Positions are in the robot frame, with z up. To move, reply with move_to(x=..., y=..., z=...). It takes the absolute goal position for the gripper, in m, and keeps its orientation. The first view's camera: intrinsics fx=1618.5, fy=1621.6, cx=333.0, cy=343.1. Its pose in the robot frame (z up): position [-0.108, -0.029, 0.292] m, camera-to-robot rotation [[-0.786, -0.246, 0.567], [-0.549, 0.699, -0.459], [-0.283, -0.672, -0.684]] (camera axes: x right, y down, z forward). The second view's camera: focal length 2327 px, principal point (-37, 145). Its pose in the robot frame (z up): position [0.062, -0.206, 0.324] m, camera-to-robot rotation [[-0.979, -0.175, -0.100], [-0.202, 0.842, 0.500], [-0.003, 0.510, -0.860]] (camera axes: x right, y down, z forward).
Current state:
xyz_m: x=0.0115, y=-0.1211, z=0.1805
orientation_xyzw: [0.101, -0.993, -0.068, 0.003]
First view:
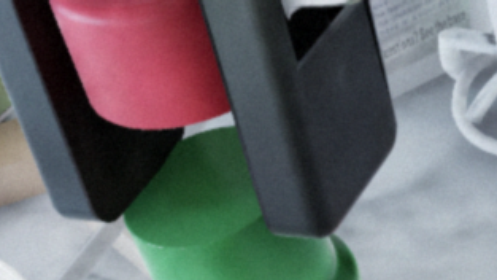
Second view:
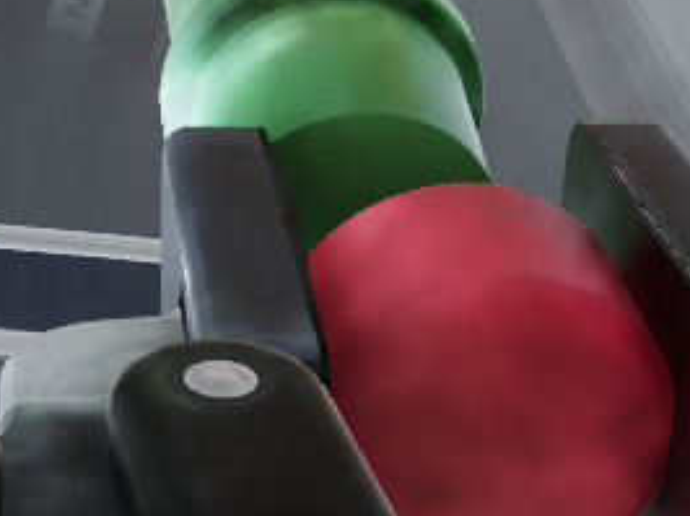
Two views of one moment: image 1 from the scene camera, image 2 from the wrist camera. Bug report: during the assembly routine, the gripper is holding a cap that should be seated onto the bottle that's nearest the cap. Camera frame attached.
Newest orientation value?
[0.101, -0.993, -0.068, 0.003]
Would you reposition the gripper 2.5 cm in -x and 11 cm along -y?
move_to(x=-0.0135, y=-0.2311, z=0.1805)
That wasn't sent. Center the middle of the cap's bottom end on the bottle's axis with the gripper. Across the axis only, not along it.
move_to(x=0.0145, y=-0.1182, z=0.1805)
